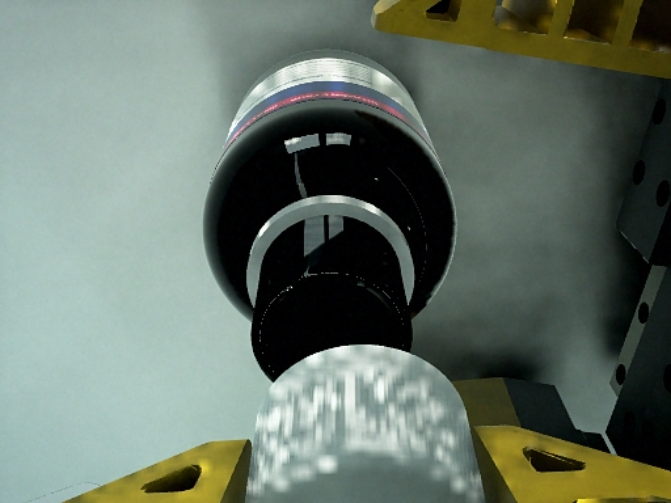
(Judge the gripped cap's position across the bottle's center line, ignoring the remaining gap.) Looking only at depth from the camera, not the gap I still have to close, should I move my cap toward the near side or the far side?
Toward the near side.

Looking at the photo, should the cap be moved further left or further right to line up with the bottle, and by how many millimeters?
Further left, 3.5 mm

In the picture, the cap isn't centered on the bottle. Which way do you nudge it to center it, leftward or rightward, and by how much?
Leftward, 3.5 mm

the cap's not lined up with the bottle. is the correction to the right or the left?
to the left
